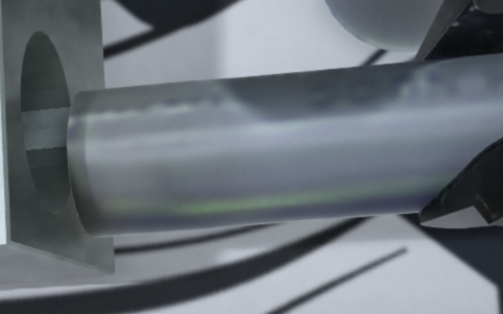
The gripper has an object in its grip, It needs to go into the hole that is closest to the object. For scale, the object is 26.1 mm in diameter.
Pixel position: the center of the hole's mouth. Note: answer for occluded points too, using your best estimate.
(48, 122)
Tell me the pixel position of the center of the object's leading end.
(87, 164)
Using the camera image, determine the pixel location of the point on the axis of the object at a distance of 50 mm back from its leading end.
(367, 140)
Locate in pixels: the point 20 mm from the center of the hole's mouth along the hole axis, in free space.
(163, 110)
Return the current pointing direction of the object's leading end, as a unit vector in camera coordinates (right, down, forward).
[-0.97, 0.09, 0.21]
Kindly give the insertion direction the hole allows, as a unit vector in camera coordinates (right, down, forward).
[-0.97, 0.10, 0.21]
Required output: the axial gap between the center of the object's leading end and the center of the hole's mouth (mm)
1.3 mm
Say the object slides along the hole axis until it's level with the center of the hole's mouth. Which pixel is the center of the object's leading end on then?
(79, 164)
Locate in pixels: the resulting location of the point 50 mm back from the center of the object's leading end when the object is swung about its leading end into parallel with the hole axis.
(366, 137)
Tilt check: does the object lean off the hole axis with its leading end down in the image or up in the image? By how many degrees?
Up, 0.7°
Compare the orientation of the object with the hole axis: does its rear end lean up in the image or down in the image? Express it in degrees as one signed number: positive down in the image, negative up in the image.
0.7
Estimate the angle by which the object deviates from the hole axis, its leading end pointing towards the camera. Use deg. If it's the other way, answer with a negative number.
0.1
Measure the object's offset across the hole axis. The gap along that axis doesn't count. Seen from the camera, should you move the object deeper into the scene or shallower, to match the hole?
Shallower
